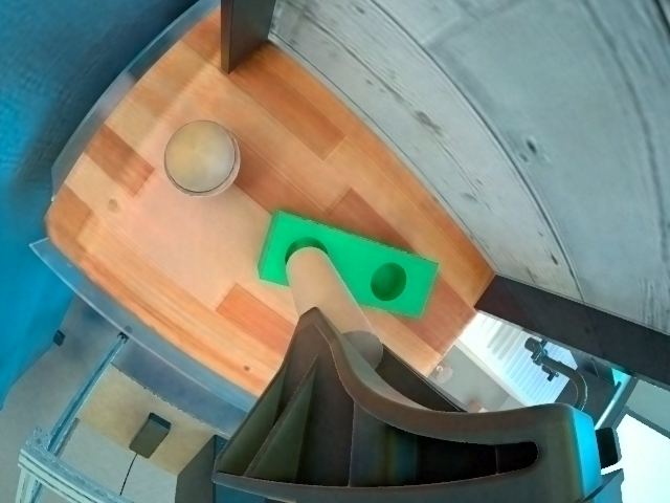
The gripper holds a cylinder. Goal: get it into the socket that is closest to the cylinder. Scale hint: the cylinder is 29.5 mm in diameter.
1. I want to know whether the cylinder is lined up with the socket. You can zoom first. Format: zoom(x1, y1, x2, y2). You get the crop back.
zoom(230, 200, 380, 350)
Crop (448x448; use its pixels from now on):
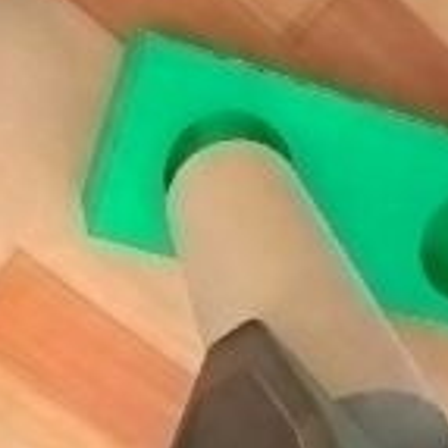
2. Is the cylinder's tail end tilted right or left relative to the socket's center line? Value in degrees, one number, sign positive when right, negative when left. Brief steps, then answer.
Leading end at (233, 203)
50 mm back along its center line: (287, 324)
If it were straight, that would be at (293, 270)
The difference has a component of 5.3 px left
At about 5.75 px/mm, that's 5.3 / 5.75 = 0.9 mm
Its tail end leans asin(0.9 / 50) = 1° that way, so its leading end points right
Answer: -1
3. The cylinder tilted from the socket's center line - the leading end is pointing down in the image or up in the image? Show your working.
Leading end at (233, 203)
50 mm back along its center line: (287, 324)
If it were straight, that would be at (293, 270)
The difference has a component of 56.1 px down in the image
At about 5.58 px/mm, that's 56.1 / 5.58 = 10.1 mm
Its tail end leans asin(10.1 / 50) = 12° that way, so its leading end points up in the image
Answer: up
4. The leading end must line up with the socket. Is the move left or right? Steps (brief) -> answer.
Leading end at (233, 203), socket at (229, 176)
Gap along the axis ≈ 11.5 mm
Pushed straight in, it lands at (223, 192)
Its miss has a component of 6.5 px left
Scale that way ≈ 4.3 px/mm
Offset = 6.5 / 4.3 = 1.5 mm
Answer: right
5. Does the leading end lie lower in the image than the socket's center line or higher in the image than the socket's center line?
lower
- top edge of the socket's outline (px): (228, 110)
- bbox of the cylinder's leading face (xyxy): [166, 139, 299, 263]
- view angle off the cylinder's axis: 27°
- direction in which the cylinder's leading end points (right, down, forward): [-0.26, -0.37, 0.89]
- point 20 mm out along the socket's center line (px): (248, 195)
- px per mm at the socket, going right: 4.3
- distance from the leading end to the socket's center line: 4.0 mm
